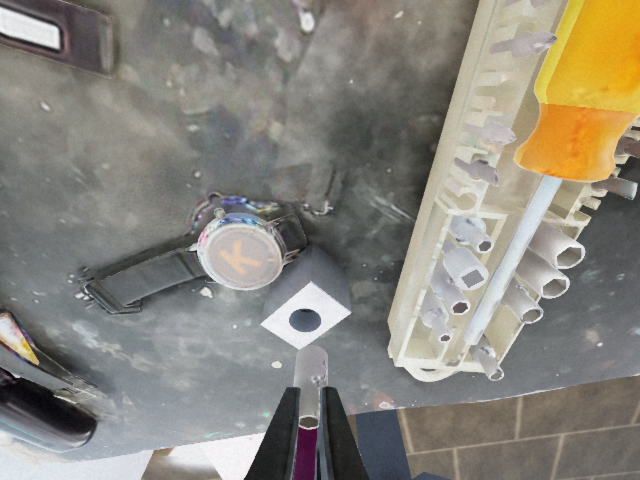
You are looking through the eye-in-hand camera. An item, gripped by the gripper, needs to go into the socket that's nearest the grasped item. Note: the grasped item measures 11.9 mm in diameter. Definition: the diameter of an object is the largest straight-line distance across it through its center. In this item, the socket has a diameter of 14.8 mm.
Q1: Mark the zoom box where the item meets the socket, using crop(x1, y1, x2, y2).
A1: crop(220, 290, 400, 470)
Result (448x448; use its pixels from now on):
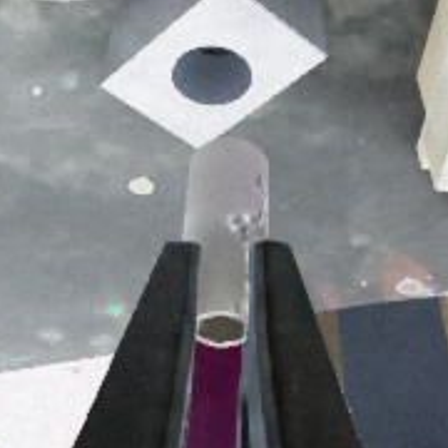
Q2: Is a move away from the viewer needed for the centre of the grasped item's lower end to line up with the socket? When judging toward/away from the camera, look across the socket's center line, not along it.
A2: yes
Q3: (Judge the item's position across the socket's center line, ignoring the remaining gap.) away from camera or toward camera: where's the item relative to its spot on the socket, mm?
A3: toward camera, 2.0 mm
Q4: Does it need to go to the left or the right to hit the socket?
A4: left
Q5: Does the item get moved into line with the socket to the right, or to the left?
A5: left
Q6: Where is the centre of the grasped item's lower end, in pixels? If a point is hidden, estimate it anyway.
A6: (229, 162)
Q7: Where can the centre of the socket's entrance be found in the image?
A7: (211, 76)
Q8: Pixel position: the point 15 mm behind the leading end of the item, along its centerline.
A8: (224, 253)
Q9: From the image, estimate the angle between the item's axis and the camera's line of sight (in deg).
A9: 51
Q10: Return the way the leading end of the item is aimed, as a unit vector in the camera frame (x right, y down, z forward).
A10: [0.02, -0.48, 0.88]
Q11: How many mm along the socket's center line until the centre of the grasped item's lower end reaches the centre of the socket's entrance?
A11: 20.0 mm
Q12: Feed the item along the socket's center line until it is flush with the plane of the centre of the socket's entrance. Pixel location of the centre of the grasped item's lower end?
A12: (232, 69)
